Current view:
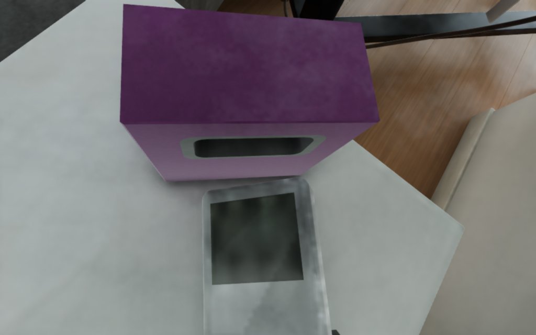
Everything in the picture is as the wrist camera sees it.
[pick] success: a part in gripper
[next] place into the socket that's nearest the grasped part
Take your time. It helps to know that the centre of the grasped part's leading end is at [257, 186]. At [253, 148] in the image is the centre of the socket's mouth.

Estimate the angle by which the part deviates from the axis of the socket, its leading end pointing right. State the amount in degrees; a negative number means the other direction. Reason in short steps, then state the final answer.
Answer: Leading end at [257, 186]
50 mm back along its center line: [267, 329]
If it were straight, that would be at [269, 326]
The difference has a component of 2.0 px left
At about 2.89 px/mm, that's 2.0 / 2.89 = 0.7 mm
Its rear end leans asin(0.7 / 50) = 1° that way, so its leading end points right
Final answer: 1
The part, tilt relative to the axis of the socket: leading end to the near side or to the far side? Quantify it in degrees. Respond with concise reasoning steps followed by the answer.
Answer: If it were straight, the part would be seen about 81° from end-on
It's seen about 77° from end-on
Its rear end leans 81 - 77 = 4° to the near side, so its leading end points to the far side
Final answer: far side, 4°
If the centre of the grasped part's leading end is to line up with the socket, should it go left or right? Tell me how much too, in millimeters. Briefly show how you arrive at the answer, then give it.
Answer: Leading end at [257, 186], socket at [253, 148]
Gap along the axis ≈ 16.6 mm
Pushed straight in, it lands at [254, 146]
Its miss has a component of 0.8 px right
Scale that way ≈ 2.44 px/mm
Offset = 0.8 / 2.44 = 0.3 mm
Final answer: left, 0.3 mm
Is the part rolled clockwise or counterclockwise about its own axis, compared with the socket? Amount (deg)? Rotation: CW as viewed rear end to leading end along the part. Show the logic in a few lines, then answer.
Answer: Across its leading end, its midline runs from [211, 193] to [307, 179]
Matched to the socket, that would run from [205, 188] to [305, 185]
So it's rolled about 28° counterclockwise
Final answer: counterclockwise, 28°
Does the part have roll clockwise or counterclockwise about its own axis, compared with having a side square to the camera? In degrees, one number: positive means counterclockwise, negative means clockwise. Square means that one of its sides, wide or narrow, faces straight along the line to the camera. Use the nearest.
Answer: 18
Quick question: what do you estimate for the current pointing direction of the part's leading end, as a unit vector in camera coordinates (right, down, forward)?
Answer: [-0.08, -0.95, 0.29]
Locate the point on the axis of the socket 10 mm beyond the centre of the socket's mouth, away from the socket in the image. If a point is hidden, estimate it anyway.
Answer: [255, 171]
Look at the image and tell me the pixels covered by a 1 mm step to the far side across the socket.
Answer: 0.7
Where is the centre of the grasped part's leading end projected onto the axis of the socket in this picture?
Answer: [256, 187]
